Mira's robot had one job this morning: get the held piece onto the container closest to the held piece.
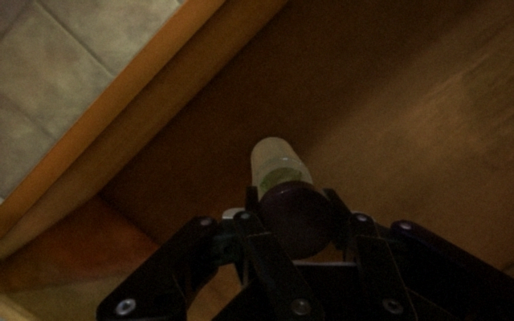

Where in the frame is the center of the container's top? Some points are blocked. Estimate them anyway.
(284, 192)
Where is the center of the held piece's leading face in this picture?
(293, 215)
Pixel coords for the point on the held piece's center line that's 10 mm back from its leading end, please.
(296, 224)
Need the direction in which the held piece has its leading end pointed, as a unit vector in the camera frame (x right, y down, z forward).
[-0.03, -0.26, 0.96]
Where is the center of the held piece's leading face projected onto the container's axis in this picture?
(289, 205)
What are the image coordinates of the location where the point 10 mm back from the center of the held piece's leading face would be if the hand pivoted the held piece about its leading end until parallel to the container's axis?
(296, 224)
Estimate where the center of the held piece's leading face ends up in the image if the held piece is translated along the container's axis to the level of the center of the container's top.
(288, 201)
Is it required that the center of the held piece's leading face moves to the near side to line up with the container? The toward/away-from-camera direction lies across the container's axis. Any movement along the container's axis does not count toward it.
Yes
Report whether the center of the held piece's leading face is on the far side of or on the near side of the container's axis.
Far side
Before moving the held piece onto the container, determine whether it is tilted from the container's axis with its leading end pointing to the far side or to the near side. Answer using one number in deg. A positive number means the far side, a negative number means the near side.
0
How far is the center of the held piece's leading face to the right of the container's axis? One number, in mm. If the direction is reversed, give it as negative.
0.2
